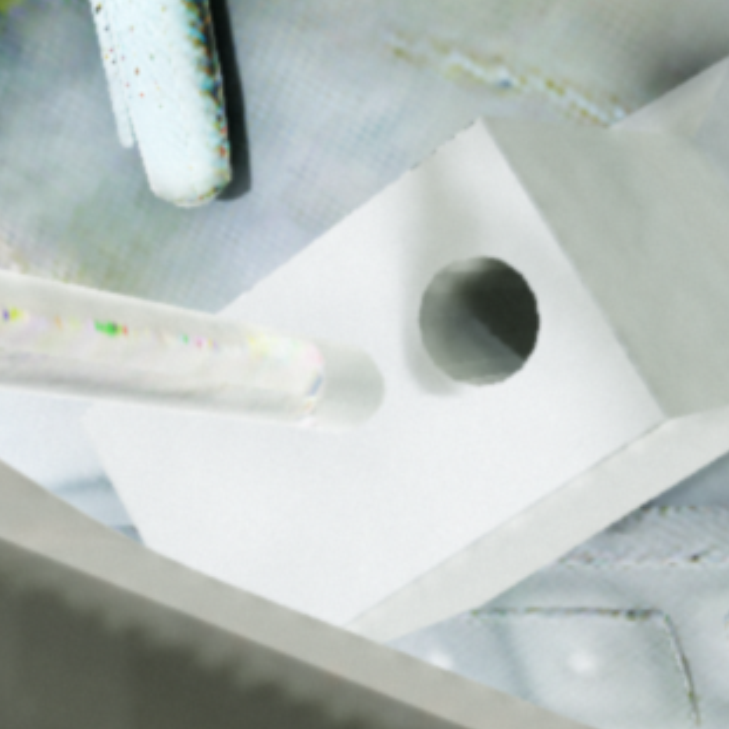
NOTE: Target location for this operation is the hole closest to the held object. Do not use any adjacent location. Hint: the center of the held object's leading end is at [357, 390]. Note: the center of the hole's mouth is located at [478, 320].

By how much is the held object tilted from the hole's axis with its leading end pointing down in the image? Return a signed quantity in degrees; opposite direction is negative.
7.6
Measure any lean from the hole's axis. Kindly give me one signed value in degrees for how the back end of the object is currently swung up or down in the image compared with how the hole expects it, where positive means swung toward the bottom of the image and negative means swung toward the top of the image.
-7.6°
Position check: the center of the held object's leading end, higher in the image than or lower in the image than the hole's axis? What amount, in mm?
lower, 4 mm
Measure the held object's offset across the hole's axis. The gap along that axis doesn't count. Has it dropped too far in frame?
Yes
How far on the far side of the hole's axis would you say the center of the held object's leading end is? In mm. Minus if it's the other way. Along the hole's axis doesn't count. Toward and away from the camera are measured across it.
3
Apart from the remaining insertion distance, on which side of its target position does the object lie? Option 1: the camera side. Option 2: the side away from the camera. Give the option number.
2
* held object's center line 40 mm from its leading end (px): [71, 341]
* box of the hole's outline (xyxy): [419, 256, 538, 385]
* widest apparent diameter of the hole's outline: 132 px
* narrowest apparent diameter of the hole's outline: 119 px
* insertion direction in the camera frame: [0.49, -0.04, 0.87]
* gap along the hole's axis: 17 mm
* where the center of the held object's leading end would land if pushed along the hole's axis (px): [449, 376]
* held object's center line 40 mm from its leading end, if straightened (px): [53, 436]
